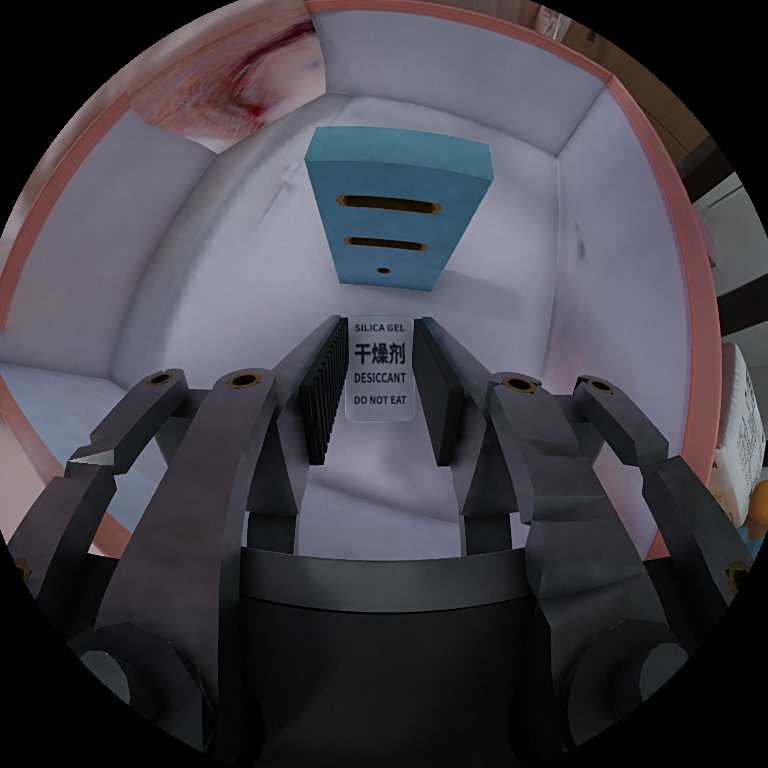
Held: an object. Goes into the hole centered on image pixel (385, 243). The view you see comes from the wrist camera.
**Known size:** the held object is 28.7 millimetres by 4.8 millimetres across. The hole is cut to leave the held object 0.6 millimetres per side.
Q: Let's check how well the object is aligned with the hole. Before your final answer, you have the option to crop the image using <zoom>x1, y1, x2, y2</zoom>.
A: <zoom>300, 110, 600, 410</zoom>
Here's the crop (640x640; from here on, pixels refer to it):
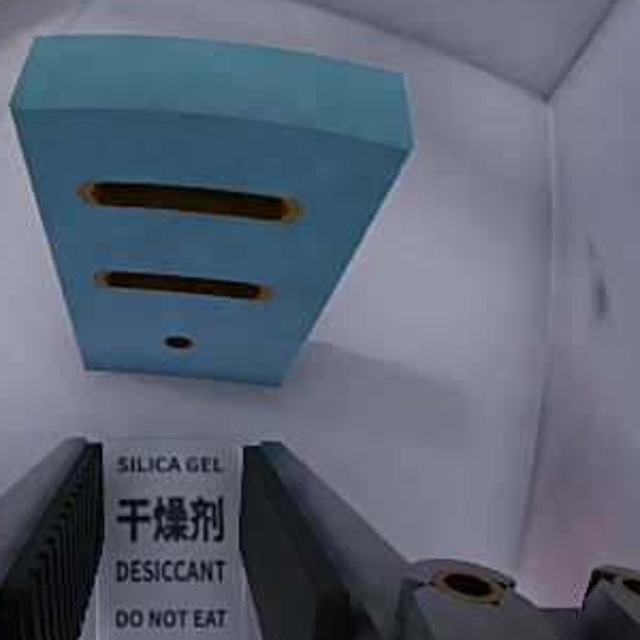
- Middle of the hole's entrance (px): [182, 284]
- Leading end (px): [170, 437]
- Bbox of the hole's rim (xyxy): [103, 272, 261, 298]
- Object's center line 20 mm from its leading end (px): [170, 534]
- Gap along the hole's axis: 26.0 mm
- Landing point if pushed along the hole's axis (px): [181, 324]
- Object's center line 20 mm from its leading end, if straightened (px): [161, 534]
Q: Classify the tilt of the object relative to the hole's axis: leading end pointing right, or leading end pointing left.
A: Left
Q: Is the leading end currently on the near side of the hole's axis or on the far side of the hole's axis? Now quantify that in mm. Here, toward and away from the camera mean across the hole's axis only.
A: 16.8 mm to the far side
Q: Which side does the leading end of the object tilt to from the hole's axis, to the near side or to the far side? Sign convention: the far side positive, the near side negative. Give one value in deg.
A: +4
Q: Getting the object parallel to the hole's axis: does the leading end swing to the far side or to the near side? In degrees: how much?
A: 4° to the near side
